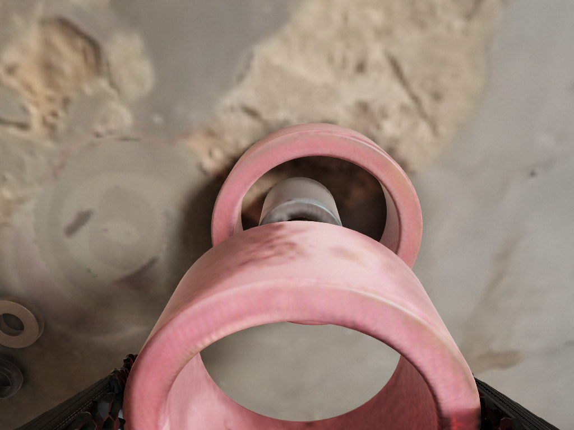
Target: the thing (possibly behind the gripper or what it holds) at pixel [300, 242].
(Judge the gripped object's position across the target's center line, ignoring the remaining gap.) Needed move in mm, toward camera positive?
16.3 mm
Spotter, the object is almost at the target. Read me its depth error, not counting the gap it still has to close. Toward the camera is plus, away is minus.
-16.3 mm
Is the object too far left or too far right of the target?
left
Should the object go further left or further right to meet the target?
right
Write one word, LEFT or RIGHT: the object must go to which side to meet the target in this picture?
RIGHT
